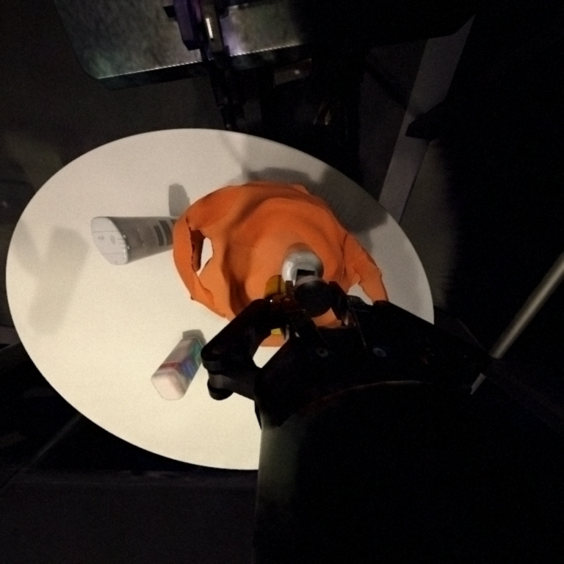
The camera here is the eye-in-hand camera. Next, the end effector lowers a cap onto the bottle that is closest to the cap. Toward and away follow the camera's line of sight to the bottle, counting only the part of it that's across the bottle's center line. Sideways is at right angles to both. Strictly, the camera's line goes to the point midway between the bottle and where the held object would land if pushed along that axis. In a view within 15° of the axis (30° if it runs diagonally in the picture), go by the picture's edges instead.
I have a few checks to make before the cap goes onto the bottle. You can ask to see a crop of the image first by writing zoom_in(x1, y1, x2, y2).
zoom_in(230, 220, 330, 320)
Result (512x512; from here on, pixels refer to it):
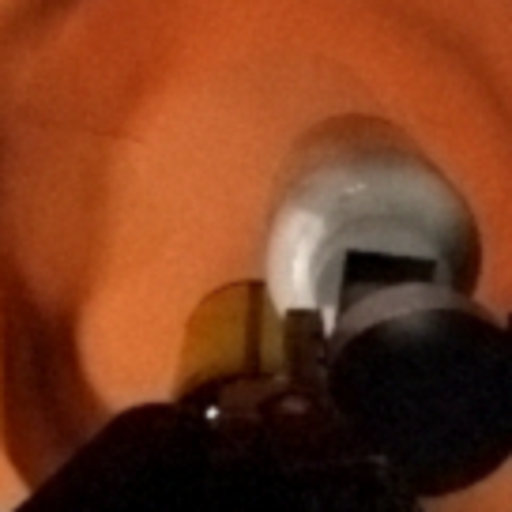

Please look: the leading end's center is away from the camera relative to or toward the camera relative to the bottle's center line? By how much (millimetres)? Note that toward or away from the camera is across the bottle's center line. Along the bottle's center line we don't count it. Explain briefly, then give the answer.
Leading end at (411, 369), bottle at (384, 297)
Gap along the axis ≈ 30.5 mm
Pushed straight on, it lands at (391, 312)
Its miss has a component of 17.0 px away from the camera
Scale that way ≈ 3.97 px/mm
Offset = 17.0 / 3.97 = 4.3 mm
Answer: away, 4.3 mm

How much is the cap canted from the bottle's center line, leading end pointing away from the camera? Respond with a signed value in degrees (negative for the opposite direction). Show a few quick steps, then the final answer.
Leading end at (411, 369)
10 mm back along its center line: (419, 391)
If it were straight, that would be at (418, 391)
The difference has a component of 0.3 px away from the camera
At about 4.67 px/mm, that's 0.3 / 4.67 = 0.1 mm
Its rear end leans asin(0.1 / 10) = 1° that way, so its leading end points toward the camera
Answer: -1

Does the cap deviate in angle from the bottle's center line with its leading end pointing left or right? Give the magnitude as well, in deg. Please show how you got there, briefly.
Leading end at (411, 369)
10 mm back along its center line: (419, 391)
If it were straight, that would be at (418, 391)
The difference has a component of 0.7 px right
At about 5.33 px/mm, that's 0.7 / 5.33 = 0.1 mm
Its rear end leans asin(0.1 / 10) = 1° that way, so its leading end points left
Answer: left, 1°
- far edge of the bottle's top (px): (404, 356)
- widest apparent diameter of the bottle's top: 141 px
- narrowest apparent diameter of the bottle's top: 128 px
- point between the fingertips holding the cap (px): (408, 355)
